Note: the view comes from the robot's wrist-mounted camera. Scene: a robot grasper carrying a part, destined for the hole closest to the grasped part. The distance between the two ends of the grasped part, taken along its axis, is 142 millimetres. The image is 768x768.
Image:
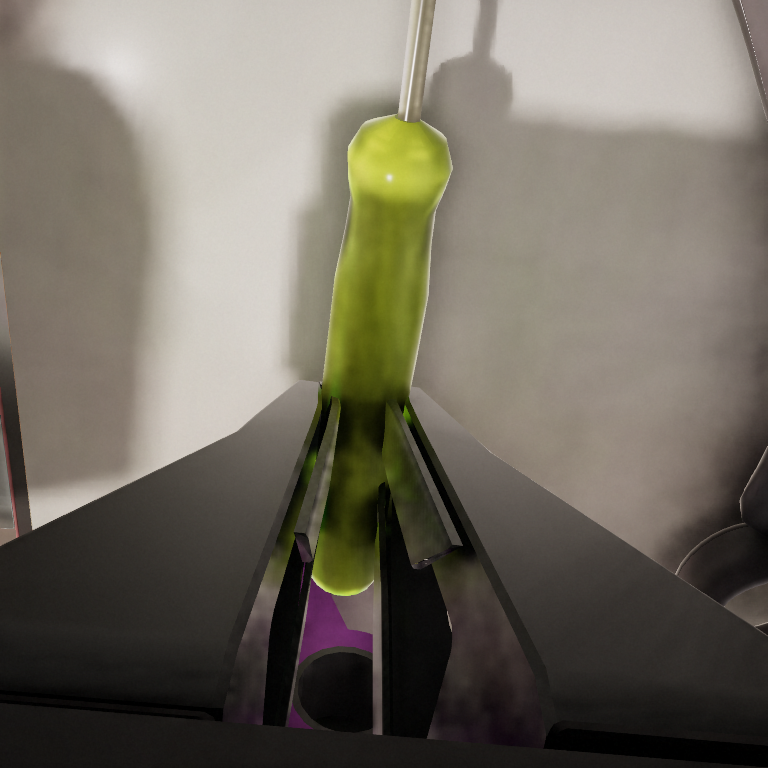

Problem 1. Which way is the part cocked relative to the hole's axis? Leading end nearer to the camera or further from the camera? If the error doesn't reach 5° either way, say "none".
none
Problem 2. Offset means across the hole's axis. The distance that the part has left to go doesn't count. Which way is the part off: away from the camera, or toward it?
away
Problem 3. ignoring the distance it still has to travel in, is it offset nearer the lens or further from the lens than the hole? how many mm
further from the lens, 6.9 mm
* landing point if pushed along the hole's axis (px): (332, 656)
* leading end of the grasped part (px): (342, 580)
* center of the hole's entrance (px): (346, 690)
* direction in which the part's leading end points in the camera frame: [-0.12, 0.87, 0.48]
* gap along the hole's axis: 18.1 mm
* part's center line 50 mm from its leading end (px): (375, 306)
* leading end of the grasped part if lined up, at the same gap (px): (357, 613)
